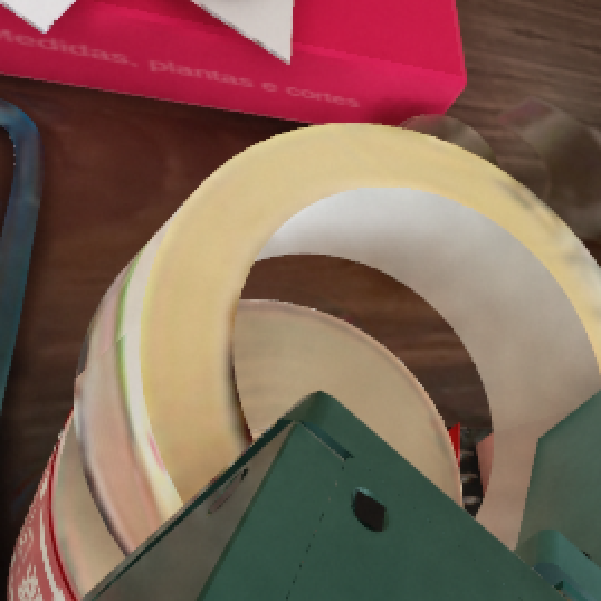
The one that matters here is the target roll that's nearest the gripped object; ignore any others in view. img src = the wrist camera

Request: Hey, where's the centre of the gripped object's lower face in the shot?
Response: (343, 414)

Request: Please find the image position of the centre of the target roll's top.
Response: (281, 483)

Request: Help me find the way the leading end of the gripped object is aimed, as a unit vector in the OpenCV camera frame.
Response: [-0.61, 0.35, 0.71]

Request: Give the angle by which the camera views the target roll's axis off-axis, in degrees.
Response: 22

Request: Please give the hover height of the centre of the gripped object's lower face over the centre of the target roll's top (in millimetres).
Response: 16.3

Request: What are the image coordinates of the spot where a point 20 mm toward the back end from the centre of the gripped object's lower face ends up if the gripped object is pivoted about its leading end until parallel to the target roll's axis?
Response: (377, 383)

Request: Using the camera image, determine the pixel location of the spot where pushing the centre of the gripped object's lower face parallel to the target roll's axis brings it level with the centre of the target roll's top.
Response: (320, 436)

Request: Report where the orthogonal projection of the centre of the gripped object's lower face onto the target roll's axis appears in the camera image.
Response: (304, 463)

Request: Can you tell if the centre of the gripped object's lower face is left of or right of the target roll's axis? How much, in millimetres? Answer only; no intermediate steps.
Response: 7.7 mm right

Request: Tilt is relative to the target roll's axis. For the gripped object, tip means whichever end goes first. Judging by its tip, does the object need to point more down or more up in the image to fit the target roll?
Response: down

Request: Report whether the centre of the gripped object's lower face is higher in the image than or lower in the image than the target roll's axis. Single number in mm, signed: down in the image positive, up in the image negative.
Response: -12.6

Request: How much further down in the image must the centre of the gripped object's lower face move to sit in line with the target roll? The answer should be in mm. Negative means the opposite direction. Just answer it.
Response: 12.6

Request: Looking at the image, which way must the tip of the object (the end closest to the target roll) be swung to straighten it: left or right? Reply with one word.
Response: right

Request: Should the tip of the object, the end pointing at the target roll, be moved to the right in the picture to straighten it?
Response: Yes
